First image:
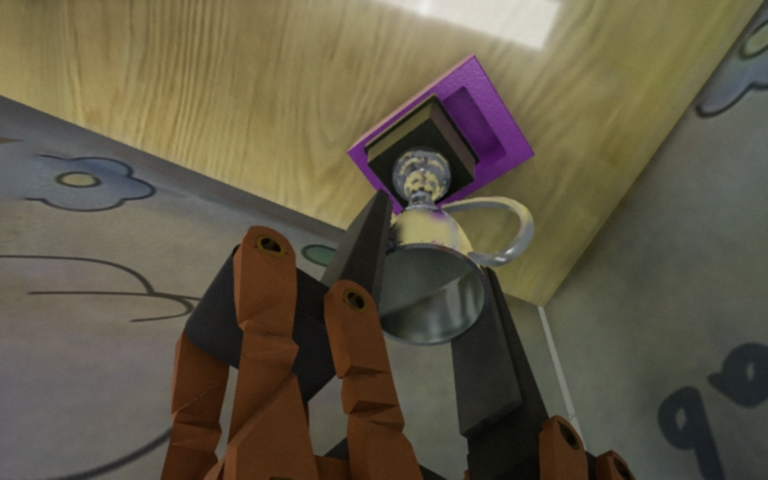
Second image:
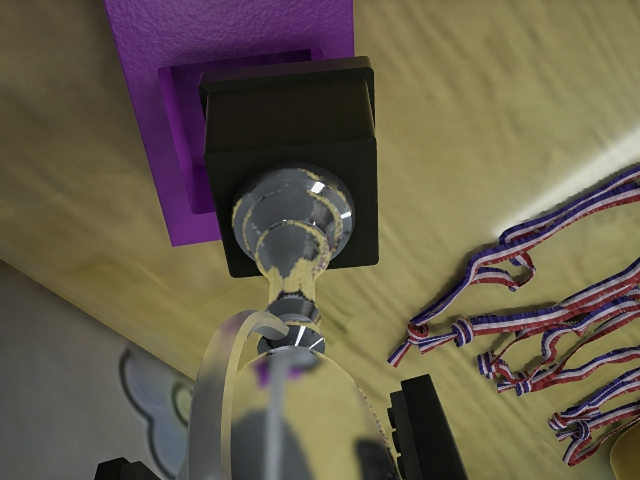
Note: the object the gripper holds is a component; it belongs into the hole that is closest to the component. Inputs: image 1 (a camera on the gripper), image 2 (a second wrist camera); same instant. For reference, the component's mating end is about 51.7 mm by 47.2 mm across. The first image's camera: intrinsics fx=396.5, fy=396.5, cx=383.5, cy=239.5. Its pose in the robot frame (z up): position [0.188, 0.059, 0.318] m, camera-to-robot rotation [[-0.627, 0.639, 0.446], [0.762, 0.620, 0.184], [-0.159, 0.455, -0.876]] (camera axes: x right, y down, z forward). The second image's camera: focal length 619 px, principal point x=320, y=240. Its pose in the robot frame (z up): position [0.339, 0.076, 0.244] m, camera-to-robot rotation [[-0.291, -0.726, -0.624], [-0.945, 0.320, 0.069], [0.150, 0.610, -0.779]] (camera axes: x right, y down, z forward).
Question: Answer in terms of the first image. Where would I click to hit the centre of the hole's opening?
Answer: x=448, y=146
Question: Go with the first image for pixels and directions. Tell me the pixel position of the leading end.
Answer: x=421, y=151
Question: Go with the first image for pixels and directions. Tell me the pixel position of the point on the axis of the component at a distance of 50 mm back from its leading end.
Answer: x=420, y=184
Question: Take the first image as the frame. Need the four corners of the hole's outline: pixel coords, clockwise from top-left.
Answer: x=390, y=138, x=464, y=84, x=508, y=154, x=434, y=199
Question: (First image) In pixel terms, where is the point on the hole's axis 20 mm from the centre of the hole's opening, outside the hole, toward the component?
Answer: x=447, y=154
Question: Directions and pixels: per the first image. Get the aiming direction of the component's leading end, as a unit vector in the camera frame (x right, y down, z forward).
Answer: [0.10, -0.52, 0.85]
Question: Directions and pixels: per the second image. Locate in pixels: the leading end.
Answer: x=294, y=145
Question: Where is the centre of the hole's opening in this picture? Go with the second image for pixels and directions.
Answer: x=252, y=137
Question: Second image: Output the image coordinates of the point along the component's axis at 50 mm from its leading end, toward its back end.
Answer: x=299, y=252
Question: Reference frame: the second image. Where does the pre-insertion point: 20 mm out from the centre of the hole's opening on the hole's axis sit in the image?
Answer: x=256, y=167
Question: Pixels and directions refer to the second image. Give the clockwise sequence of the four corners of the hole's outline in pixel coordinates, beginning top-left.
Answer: x=155, y=67, x=322, y=47, x=332, y=195, x=192, y=215
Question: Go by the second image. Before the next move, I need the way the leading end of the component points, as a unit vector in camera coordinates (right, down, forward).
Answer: [-0.06, -0.63, 0.78]
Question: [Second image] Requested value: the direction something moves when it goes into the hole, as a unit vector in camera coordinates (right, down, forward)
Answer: [-0.15, -0.61, 0.78]
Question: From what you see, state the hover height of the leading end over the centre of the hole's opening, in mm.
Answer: 28 mm
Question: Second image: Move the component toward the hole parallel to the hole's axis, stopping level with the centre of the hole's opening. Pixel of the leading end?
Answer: x=284, y=104
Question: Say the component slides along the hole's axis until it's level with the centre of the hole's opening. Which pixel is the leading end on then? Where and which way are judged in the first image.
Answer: x=424, y=140
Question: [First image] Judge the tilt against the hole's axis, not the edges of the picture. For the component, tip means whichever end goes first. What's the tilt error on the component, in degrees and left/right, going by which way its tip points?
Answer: 3.7° left
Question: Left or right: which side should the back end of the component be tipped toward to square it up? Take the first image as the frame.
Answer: Left
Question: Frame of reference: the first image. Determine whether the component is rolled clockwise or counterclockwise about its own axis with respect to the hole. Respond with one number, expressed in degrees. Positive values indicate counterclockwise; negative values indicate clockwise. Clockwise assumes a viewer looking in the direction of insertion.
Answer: 0.4
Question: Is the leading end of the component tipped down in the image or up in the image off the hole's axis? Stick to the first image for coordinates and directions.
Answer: Up
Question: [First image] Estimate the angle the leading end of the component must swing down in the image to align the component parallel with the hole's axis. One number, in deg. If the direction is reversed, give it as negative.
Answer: 4.0
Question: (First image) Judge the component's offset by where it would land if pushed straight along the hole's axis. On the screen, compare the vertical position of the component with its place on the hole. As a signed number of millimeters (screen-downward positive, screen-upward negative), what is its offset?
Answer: -3 mm
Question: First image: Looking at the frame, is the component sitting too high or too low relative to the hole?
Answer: Too high
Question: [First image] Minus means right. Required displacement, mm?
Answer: -16 mm
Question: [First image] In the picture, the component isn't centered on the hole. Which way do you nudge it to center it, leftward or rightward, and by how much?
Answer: Rightward, 16 mm
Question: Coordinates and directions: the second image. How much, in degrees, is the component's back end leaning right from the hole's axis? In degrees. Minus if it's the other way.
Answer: -5.4
